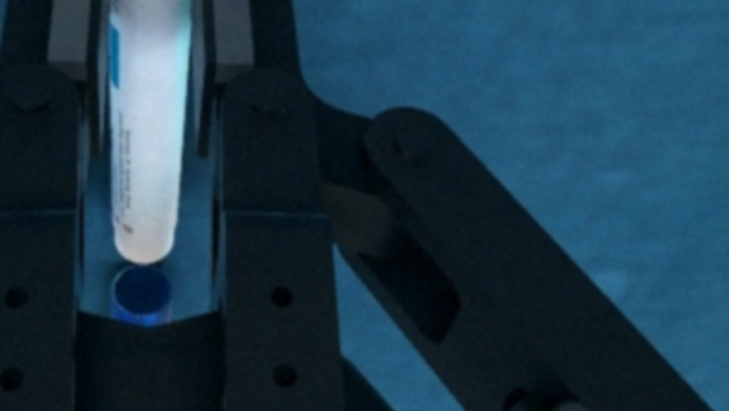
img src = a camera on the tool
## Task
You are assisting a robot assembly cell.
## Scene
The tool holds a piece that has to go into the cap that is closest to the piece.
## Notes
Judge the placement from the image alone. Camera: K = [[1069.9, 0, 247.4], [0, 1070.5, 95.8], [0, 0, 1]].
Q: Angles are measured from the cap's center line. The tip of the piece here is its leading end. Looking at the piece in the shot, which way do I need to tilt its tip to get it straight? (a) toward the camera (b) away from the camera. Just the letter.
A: a

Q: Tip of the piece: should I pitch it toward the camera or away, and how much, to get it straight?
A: Toward, 6.0°

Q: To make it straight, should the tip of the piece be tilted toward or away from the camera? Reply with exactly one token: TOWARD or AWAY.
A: TOWARD

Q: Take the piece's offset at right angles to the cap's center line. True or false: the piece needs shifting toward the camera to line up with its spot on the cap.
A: False

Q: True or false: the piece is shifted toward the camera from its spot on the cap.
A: True
